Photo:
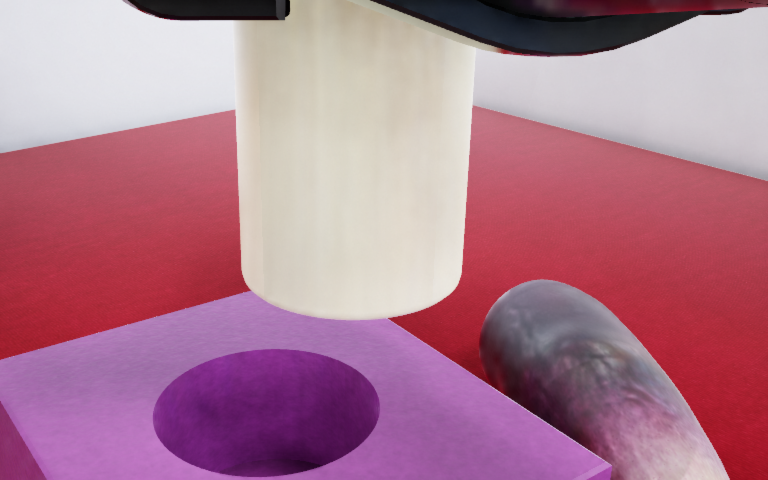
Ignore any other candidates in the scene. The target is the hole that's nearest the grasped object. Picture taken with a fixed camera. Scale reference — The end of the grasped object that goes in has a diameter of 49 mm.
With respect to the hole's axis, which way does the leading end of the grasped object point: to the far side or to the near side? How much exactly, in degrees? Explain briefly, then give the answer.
If it were straight, the grasped object would be seen about 65° from end-on
It's seen about 66° from end-on
Its tail end leans 66 - 65 = 1° to the far side, so its leading end points to the near side
So: 1° to the near side
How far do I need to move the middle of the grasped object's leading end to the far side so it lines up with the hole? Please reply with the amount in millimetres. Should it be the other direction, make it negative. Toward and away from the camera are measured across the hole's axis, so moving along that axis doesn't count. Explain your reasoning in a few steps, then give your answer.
Leading end at (352, 274), hole at (268, 405)
Gap along the axis ≈ 27.2 mm
Pushed straight in, it lands at (350, 378)
Its miss has a component of 25.6 px to the far side
Scale that way ≈ 2.38 px/mm
Offset = 25.6 / 2.38 = 10.8 mm
So: -10.8
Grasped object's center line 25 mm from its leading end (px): (353, 168)
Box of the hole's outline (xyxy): [153, 349, 379, 476]
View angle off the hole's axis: 56°
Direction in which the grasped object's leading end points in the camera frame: [-0.03, 0.93, 0.37]
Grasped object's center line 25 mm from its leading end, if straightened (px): (353, 169)
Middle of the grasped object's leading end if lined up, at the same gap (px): (265, 297)
